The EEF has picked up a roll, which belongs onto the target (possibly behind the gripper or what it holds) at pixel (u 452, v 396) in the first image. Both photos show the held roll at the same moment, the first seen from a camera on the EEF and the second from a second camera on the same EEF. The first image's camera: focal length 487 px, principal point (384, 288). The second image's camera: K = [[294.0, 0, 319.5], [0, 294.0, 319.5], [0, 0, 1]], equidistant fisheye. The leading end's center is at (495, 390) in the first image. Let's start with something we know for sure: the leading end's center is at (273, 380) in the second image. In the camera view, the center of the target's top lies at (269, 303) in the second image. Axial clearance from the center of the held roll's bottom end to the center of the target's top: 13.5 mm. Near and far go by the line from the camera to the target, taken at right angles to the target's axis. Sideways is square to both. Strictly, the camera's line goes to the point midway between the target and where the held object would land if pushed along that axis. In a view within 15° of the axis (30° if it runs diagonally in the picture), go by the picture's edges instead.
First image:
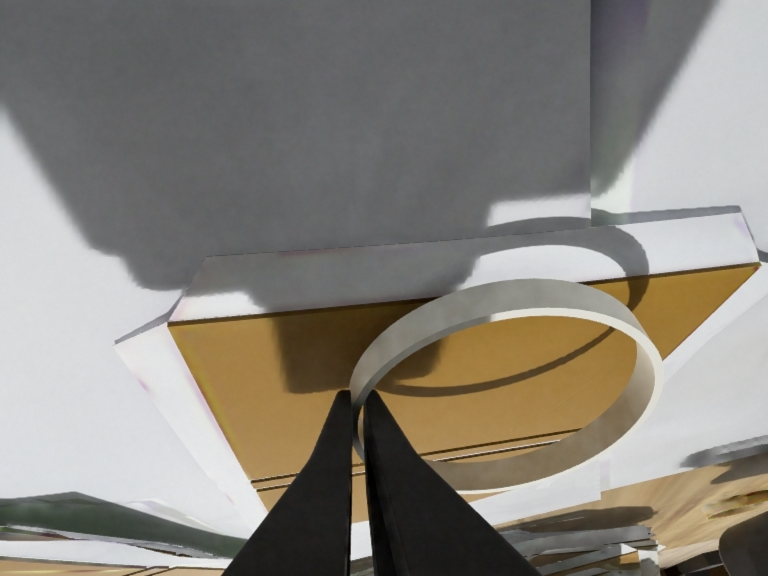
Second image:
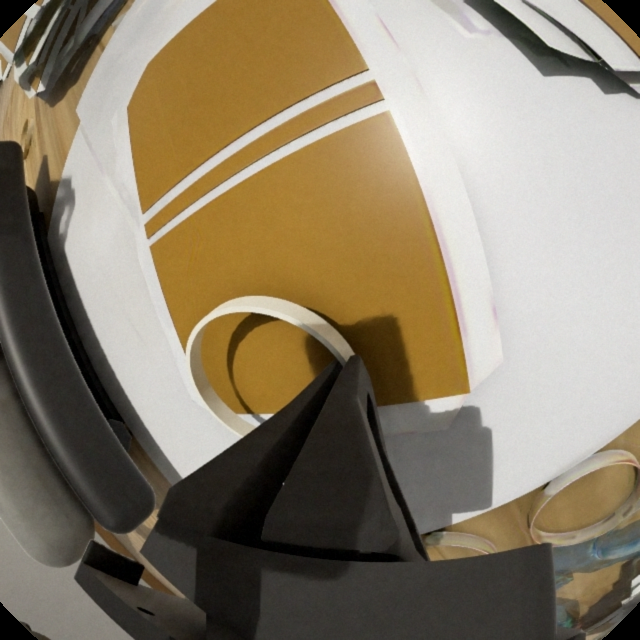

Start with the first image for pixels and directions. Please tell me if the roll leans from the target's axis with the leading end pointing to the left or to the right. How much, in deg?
Right, 1.4°

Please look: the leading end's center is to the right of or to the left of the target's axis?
Right

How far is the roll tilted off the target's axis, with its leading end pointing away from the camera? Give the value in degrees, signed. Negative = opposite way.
12.8

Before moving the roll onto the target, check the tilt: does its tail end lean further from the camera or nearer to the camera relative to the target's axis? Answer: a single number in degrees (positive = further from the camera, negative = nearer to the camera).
-12.8

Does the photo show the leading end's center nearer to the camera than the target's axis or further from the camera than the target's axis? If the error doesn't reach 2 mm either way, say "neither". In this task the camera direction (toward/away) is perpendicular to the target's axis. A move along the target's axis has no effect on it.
Nearer

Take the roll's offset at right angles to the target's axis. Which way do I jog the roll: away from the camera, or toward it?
away
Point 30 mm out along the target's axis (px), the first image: (477, 486)
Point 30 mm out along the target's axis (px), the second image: (227, 322)
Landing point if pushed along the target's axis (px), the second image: (287, 367)
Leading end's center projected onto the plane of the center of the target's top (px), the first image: (481, 348)

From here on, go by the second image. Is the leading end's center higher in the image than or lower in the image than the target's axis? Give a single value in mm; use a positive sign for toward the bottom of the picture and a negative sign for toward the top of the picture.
30.2

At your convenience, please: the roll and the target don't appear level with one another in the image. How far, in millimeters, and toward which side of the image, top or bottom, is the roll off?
Toward the bottom, 30.2 mm
